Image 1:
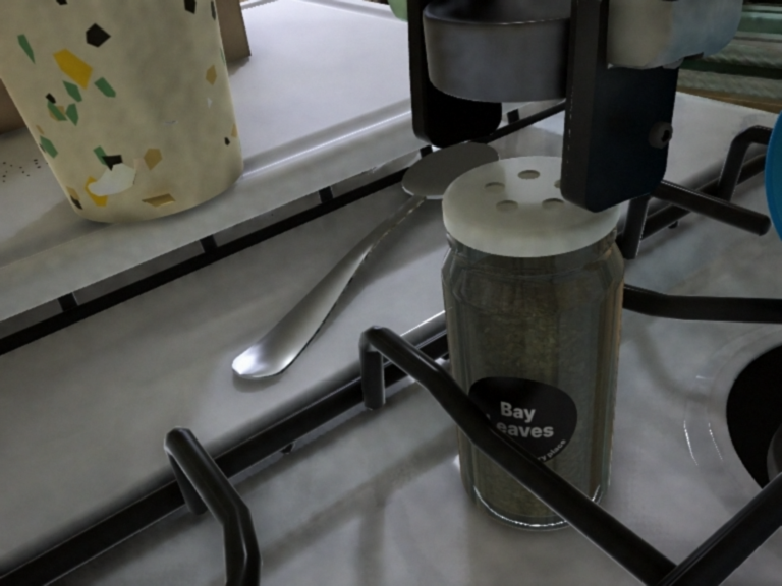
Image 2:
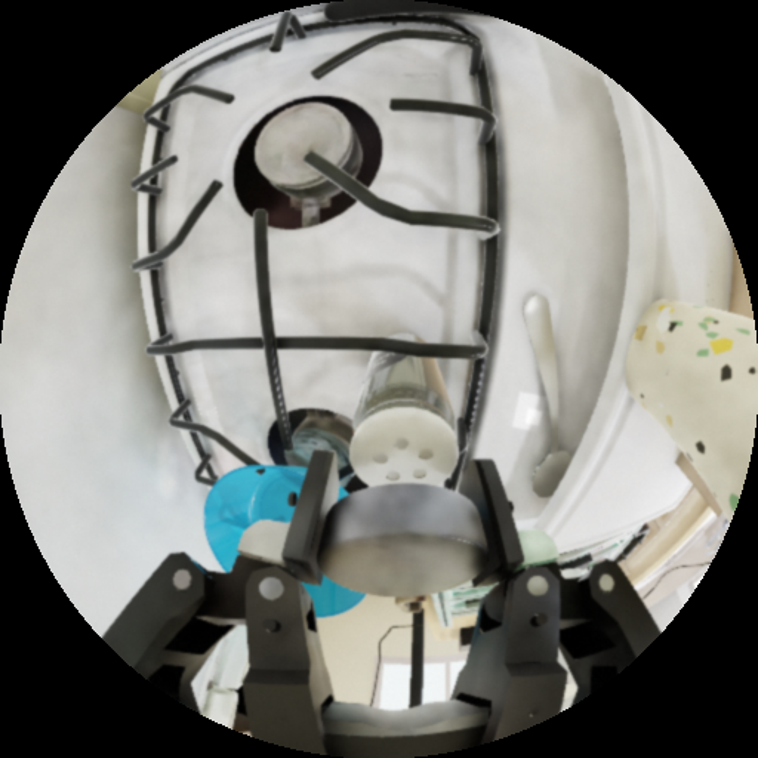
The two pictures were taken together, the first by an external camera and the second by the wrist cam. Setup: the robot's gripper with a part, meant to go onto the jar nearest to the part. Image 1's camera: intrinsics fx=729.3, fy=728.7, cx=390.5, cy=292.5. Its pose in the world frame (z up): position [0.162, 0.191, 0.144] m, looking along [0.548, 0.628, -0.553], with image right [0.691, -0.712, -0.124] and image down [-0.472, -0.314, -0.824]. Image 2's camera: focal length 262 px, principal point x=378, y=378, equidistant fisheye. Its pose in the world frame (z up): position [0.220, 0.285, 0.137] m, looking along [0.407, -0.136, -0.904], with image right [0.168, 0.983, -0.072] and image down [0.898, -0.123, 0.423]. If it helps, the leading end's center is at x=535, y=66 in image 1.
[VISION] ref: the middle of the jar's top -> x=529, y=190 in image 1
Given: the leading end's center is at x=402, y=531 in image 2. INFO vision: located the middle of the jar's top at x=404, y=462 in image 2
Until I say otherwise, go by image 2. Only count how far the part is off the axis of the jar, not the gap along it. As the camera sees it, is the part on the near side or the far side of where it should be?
the far side
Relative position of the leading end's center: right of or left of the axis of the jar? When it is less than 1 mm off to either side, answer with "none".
none
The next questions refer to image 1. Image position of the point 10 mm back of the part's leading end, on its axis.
x=534, y=15
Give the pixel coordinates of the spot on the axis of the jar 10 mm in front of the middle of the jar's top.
x=528, y=148
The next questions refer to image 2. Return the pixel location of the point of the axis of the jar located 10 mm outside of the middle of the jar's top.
x=404, y=482
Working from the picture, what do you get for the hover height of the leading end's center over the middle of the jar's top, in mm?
27.2 mm
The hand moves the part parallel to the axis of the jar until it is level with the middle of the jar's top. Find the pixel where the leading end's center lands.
x=403, y=466
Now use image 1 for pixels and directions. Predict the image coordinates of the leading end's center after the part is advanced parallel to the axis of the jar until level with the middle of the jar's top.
x=537, y=187
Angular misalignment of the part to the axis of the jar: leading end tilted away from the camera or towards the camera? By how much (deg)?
Towards, 1°
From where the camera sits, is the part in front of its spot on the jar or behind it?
behind
